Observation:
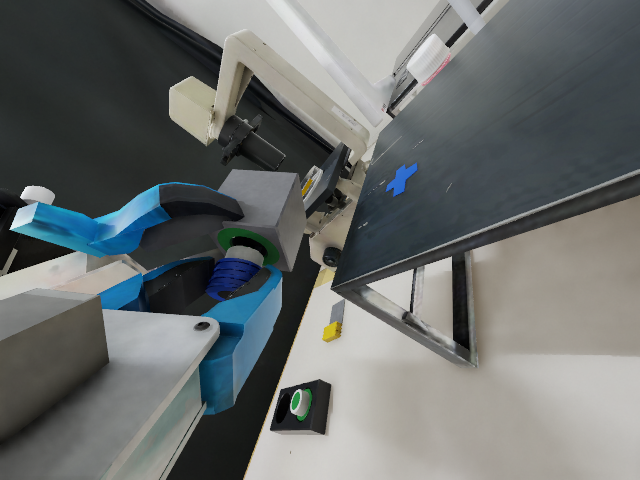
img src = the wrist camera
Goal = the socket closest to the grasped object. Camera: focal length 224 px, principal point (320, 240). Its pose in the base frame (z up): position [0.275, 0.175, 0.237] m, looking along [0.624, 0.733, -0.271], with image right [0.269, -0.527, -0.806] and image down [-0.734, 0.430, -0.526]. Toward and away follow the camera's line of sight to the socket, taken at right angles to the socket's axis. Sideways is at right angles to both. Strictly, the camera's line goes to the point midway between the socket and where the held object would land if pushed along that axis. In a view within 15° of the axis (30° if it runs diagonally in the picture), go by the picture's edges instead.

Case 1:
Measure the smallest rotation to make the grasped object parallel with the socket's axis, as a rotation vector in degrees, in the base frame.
[0, 6, -1]
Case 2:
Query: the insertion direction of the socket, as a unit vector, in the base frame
[0.99, 0.00, 0.11]
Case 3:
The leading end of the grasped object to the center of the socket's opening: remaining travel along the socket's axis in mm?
7.1 mm
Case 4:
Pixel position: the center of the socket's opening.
(248, 248)
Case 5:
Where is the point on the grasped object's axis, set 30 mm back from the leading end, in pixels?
(236, 286)
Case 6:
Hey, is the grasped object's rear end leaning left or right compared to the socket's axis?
right
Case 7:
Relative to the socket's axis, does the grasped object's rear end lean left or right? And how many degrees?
right, 6°
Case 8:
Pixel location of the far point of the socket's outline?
(245, 256)
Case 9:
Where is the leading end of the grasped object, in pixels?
(246, 254)
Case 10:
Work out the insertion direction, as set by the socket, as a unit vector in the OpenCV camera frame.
[0.18, -0.79, 0.59]
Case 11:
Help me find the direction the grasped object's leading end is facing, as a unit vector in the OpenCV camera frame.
[0.08, -0.82, 0.57]
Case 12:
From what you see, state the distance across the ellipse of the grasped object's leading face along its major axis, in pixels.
37 px
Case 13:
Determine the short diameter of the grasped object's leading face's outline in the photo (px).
17 px
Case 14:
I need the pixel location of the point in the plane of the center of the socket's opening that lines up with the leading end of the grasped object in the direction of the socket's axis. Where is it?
(248, 248)
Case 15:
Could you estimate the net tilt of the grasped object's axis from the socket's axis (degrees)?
6°
